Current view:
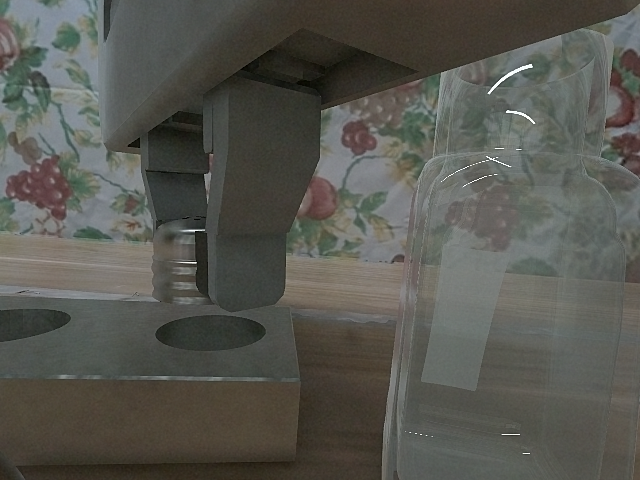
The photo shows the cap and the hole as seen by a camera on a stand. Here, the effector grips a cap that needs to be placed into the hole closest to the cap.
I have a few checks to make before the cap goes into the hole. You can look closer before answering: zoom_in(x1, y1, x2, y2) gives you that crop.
zoom_in(60, 170, 320, 430)
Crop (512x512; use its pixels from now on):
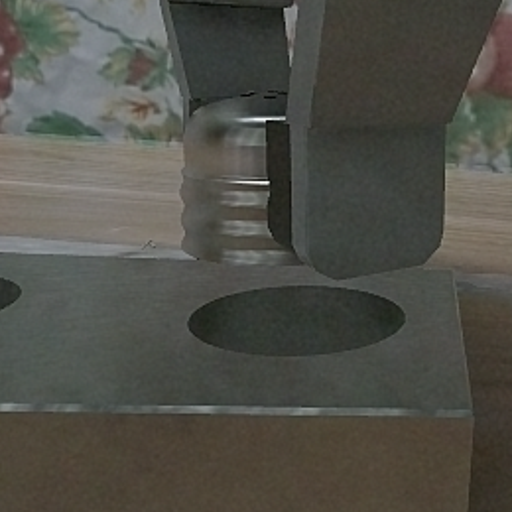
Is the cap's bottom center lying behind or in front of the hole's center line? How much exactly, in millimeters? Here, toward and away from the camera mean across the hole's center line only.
In front, 4 mm
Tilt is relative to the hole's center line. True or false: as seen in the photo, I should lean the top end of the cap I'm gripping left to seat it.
False
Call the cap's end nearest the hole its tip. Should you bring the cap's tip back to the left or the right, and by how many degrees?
The left, 4°
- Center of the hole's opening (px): (301, 315)
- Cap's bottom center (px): (297, 236)
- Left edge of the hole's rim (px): (188, 318)
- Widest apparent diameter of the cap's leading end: 224 px
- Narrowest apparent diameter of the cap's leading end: 51 px
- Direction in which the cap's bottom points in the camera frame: [-0.02, 0.99, 0.10]
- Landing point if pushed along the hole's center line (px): (293, 324)
